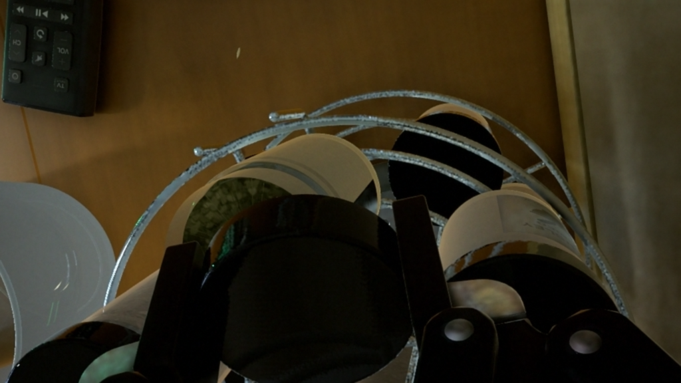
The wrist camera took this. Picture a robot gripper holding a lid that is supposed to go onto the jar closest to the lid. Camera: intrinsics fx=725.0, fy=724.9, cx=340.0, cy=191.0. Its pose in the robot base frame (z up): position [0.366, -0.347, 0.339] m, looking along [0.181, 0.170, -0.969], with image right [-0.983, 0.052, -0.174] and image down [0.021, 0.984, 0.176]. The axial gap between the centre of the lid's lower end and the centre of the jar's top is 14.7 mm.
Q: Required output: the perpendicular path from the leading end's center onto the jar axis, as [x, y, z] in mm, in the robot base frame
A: [16.2, -1.9, 0.0]
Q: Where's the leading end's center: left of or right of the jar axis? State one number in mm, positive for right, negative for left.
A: 16
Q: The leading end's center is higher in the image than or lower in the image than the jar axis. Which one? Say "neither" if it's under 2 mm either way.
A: neither
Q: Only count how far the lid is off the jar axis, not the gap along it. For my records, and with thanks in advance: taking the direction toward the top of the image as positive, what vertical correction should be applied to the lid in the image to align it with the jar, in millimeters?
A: +1 mm
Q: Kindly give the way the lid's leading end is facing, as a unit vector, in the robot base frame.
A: [0.16, -0.42, -0.89]
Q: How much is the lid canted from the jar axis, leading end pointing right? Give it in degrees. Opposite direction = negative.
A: -10.3
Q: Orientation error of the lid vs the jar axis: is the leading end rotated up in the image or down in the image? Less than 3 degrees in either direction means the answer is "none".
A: up
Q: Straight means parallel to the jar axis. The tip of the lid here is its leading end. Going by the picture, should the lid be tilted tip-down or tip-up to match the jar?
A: tip-down
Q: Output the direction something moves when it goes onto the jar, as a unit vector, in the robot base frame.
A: [0.00, 0.00, -1.00]
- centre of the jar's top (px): (254, 252)
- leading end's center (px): (307, 278)
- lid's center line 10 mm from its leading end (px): (306, 310)
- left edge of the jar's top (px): (181, 249)
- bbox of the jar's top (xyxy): [182, 178, 329, 324]
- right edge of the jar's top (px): (330, 256)
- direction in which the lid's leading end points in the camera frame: [-0.02, -0.57, 0.82]
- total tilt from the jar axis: 26.9 degrees
